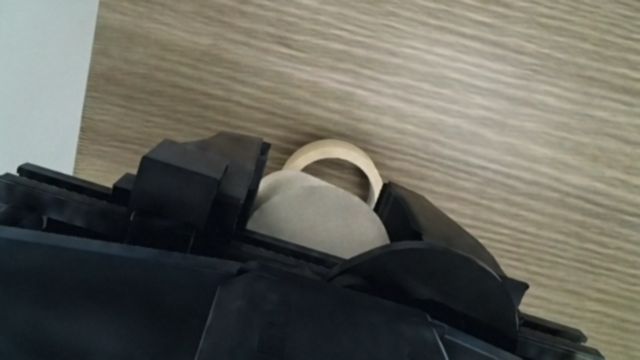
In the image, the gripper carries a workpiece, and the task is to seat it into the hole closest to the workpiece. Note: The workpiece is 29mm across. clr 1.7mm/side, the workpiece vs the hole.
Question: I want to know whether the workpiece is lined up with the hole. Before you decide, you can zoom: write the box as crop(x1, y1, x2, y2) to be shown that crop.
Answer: crop(130, 20, 470, 360)
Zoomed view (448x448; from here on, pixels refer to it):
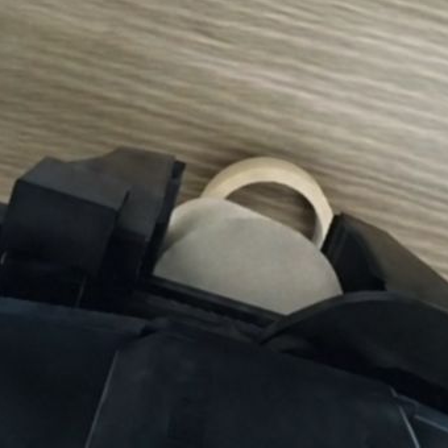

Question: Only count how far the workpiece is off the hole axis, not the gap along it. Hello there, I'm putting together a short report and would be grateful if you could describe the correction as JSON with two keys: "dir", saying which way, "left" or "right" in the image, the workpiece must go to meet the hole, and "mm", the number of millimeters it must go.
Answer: {"dir": "right", "mm": 15.6}

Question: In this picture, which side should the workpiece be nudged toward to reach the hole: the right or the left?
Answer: It should be nudged toward the right.

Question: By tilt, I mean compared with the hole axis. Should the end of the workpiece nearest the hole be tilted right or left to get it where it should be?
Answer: right

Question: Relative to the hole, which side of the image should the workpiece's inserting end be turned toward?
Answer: Right

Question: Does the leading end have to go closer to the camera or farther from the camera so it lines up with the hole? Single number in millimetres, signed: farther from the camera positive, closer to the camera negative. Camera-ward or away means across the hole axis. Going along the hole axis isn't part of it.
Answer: 2.7

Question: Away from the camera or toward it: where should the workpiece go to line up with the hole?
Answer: Away from it

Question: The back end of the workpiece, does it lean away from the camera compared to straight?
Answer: No
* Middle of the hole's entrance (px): (265, 237)
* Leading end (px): (209, 252)
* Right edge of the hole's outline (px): (322, 233)
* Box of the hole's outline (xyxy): [208, 182, 321, 290]
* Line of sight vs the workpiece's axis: 7°
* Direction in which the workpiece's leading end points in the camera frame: [-0.11, -0.05, 0.99]
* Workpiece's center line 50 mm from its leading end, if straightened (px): (205, 339)
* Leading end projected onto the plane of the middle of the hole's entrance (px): (210, 232)
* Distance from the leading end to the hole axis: 15.9 mm
